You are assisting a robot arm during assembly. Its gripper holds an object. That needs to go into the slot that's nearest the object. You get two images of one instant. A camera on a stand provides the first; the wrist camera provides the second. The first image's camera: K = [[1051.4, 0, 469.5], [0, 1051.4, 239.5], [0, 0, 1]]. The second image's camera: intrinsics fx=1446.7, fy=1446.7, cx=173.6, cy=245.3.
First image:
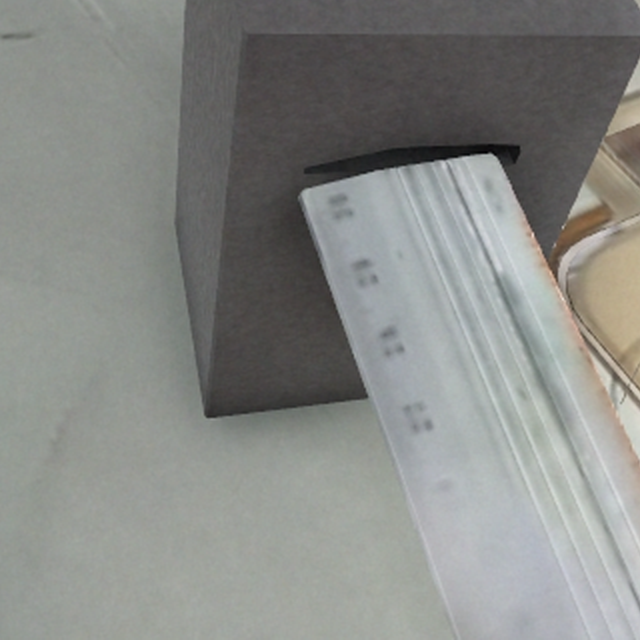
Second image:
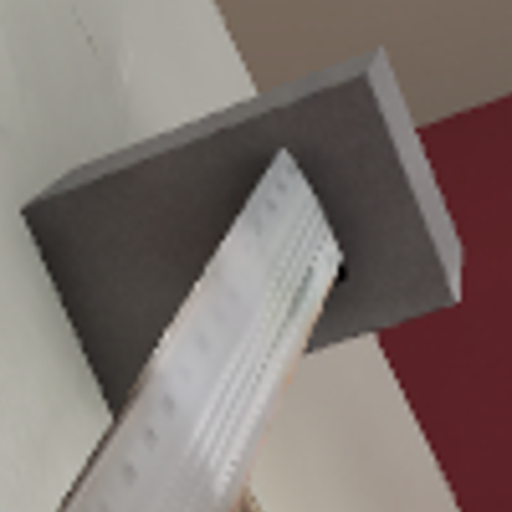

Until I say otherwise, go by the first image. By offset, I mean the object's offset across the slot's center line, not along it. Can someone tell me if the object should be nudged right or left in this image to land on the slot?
It should be nudged right.

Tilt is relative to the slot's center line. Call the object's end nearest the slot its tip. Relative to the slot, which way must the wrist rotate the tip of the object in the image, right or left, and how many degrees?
Right, 3 degrees

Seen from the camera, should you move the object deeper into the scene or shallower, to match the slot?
Deeper

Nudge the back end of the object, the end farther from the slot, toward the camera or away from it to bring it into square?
Toward the camera

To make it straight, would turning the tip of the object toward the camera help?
No

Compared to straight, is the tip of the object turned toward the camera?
Yes
